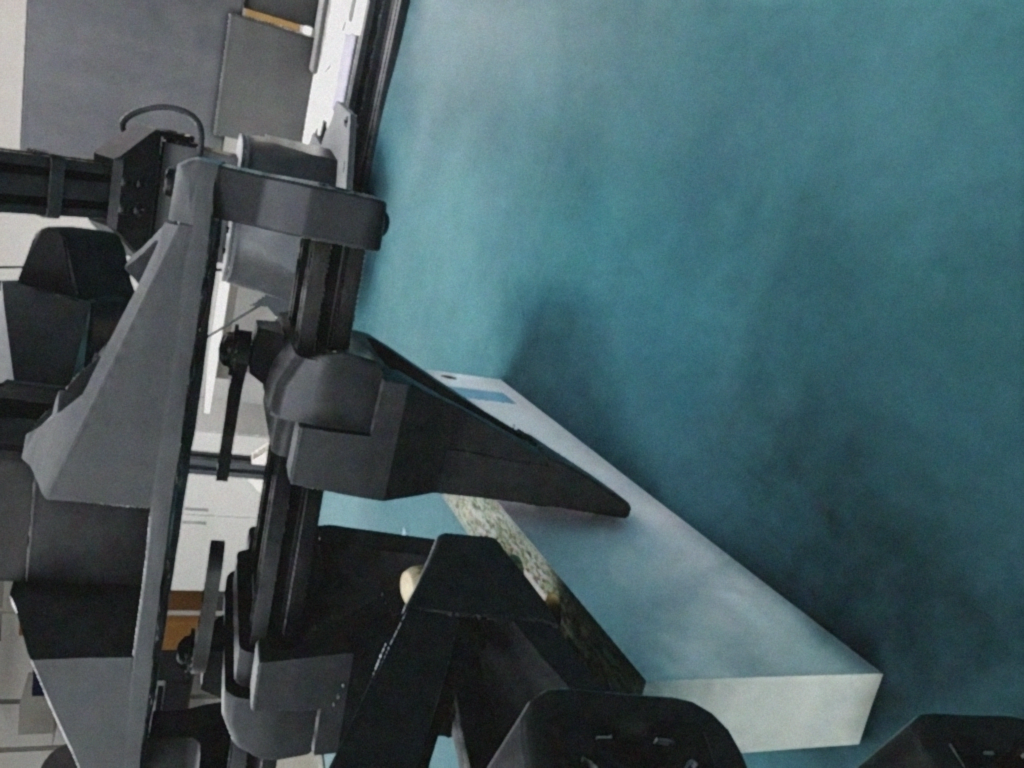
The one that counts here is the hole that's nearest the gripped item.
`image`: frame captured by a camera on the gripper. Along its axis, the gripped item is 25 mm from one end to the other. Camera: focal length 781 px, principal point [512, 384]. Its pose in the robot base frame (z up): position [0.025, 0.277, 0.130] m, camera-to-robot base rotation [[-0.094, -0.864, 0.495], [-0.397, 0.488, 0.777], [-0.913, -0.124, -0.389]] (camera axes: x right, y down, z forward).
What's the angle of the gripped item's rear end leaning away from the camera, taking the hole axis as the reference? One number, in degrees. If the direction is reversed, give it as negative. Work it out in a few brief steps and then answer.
If it were straight, the gripped item would be seen about 66° from end-on
It's seen about 60° from end-on
Its rear end leans 66 - 60 = 6° closer to the camera, so its leading end points farther from the camera
=> -6
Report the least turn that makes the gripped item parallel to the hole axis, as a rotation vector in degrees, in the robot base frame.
[-3, 11, 0]
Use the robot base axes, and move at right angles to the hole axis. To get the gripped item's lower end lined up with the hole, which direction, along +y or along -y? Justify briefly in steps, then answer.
Move down in the image ≈ 8.2 mm, along [-0.96, 0.28, 0.00]
Move farther from the camera ≈ 0.1 mm, along [0.28, 0.96, 0.00]
y: 8.2 × 0.28 + 0.1 × 0.96 = 2.4 mm
=> +y
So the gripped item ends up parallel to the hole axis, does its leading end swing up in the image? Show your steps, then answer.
Leading end at [517, 569]
20 mm back along its center line: [428, 584]
If it were straight, that would be at [424, 566]
The difference has a component of 17.5 px down in the image
At about 5.31 px/mm, that's 17.5 / 5.31 = 3.3 mm
Its rear end leans asin(3.3 / 20) = 9° that way, so its leading end points up in the image
=> no
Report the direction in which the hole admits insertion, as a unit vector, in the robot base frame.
[0.00, 0.00, -1.00]
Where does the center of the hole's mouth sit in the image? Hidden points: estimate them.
[552, 611]
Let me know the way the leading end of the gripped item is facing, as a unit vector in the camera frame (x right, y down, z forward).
[0.86, -0.02, 0.51]
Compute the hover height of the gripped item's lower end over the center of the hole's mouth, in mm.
8.2 mm
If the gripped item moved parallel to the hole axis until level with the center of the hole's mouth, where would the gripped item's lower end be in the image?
[553, 571]
